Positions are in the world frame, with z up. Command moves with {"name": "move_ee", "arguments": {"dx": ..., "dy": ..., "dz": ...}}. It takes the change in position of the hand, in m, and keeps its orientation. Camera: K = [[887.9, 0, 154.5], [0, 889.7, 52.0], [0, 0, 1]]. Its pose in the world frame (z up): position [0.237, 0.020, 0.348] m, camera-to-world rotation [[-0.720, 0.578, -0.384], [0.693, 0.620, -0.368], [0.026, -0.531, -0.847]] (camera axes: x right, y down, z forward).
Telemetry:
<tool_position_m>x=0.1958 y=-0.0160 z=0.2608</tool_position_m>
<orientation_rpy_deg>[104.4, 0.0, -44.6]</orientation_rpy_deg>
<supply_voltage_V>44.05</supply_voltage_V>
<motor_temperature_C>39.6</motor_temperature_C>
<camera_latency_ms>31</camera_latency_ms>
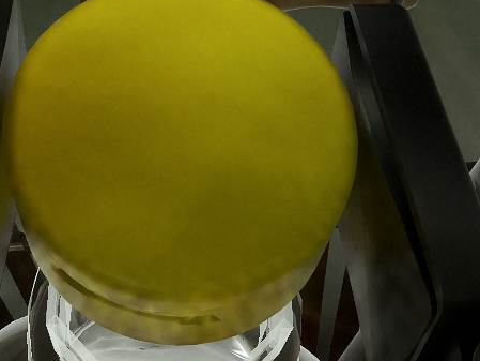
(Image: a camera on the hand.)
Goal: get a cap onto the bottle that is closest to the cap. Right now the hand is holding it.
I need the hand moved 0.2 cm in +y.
{"name": "move_ee", "arguments": {"dx": 0.0000, "dy": 0.0020, "dz": 0.0000}}

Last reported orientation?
[104.4, 0.0, -44.6]
